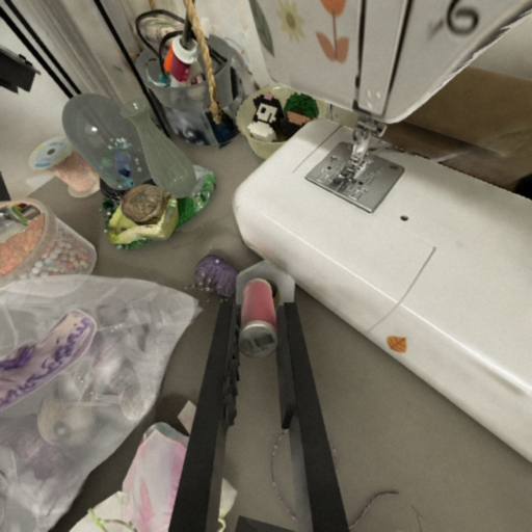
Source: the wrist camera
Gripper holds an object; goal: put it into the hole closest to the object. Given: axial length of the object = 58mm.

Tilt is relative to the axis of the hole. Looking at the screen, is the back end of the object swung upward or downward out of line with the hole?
downward
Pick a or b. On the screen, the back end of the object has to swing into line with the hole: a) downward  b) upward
b
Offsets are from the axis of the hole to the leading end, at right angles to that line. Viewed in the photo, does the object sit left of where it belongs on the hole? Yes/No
Yes
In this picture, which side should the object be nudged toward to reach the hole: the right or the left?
It should be nudged toward the right.
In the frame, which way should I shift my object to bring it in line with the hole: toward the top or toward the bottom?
bottom
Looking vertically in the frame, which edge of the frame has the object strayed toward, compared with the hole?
The top edge
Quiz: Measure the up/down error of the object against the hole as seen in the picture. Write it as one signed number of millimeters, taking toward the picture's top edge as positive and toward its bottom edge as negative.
+5.5 mm
